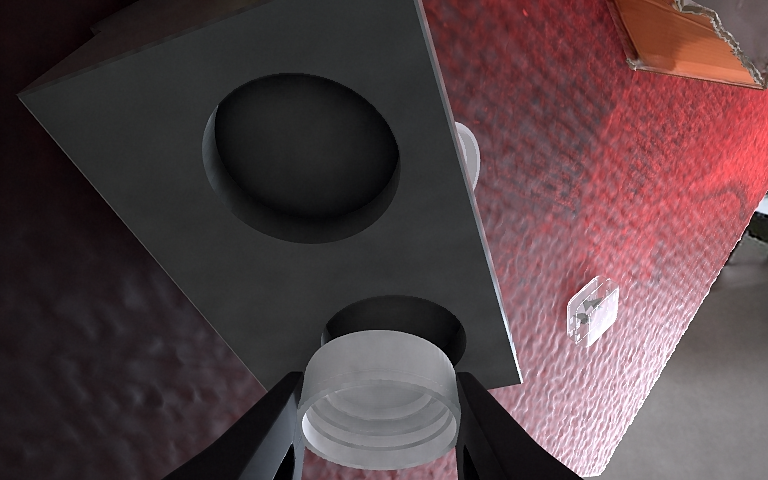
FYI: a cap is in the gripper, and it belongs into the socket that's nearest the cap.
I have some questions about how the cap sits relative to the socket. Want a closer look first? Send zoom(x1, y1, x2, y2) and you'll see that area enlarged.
zoom(220, 190, 510, 480)
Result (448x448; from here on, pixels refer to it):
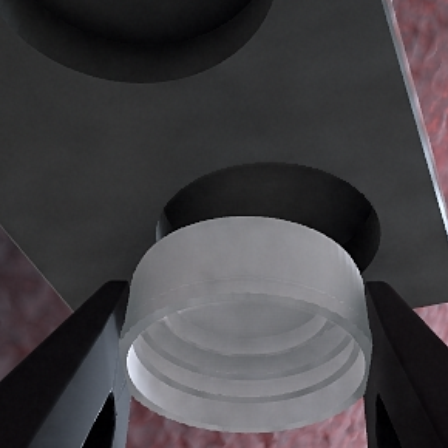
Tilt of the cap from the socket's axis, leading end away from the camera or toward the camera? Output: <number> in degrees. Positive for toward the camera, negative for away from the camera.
-0.2
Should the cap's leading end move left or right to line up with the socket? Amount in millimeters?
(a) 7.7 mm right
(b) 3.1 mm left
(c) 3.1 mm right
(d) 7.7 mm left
c
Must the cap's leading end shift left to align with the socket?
No
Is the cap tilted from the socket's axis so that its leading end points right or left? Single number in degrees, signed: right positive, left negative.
0.5
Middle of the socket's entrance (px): (268, 240)
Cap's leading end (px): (247, 284)
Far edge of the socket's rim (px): (267, 305)
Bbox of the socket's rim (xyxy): [156, 162, 380, 305]
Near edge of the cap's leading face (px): (246, 209)
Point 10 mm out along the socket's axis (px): (269, 295)
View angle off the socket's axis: 51.6 degrees
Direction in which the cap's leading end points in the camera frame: [0.01, -0.64, 0.77]
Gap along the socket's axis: 8.2 mm
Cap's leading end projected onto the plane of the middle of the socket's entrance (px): (248, 239)
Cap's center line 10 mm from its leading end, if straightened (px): (247, 345)
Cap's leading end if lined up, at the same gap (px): (269, 285)
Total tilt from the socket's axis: 0.5 degrees
